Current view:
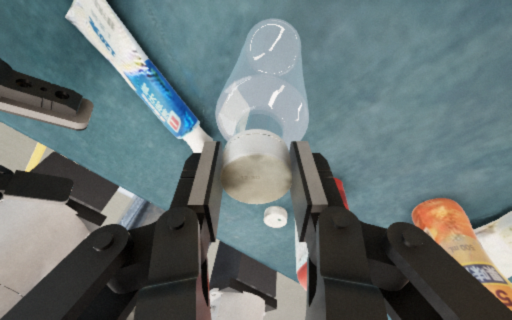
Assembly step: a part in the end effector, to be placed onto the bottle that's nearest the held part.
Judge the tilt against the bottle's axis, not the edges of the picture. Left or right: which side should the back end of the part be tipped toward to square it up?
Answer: Left
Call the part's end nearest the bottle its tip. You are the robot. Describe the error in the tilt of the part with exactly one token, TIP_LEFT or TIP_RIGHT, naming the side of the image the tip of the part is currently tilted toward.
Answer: TIP_LEFT
